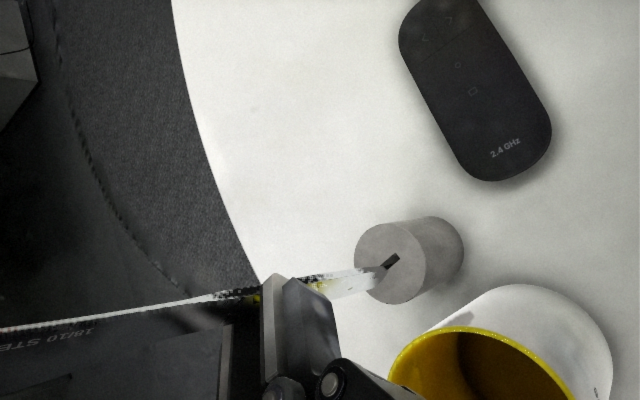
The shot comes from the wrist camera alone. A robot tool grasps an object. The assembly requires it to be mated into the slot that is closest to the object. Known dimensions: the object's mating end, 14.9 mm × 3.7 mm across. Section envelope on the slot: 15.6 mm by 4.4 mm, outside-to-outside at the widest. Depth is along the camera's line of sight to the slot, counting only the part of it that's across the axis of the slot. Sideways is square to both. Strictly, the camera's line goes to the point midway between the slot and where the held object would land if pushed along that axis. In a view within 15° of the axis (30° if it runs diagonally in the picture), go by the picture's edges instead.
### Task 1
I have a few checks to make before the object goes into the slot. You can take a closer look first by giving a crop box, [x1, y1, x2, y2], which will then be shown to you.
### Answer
[290, 200, 450, 360]
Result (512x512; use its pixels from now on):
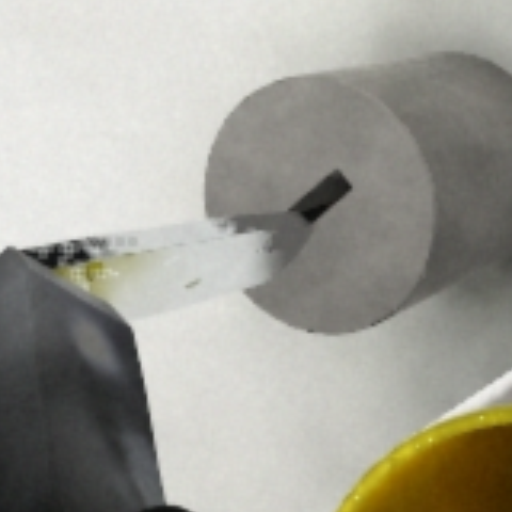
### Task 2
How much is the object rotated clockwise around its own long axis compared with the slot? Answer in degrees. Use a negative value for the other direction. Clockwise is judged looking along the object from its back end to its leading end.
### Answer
-11
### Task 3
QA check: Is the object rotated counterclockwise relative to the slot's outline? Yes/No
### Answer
Yes
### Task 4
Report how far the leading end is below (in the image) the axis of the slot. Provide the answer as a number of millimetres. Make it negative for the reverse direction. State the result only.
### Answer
4.8
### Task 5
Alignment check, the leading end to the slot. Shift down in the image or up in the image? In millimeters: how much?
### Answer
Up, 4.8 mm
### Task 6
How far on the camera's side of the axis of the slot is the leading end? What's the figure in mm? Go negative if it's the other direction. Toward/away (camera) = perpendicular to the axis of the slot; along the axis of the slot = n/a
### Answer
1.9
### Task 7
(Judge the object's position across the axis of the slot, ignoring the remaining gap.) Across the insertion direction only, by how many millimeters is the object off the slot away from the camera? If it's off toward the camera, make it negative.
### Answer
-1.9 mm
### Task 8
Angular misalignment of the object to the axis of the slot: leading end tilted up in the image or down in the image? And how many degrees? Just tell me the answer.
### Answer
Down, 4°
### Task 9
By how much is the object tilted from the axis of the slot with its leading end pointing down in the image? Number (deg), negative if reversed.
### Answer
4
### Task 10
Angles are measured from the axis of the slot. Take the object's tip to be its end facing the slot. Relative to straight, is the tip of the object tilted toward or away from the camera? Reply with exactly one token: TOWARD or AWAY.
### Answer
AWAY
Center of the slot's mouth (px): (313, 205)
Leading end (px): (291, 244)
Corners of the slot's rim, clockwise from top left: (274, 221), (337, 167), (353, 188), (289, 242)
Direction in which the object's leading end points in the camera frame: [0.52, 0.06, 0.85]
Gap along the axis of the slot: 14.2 mm
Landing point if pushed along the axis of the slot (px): (332, 229)
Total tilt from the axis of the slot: 7°
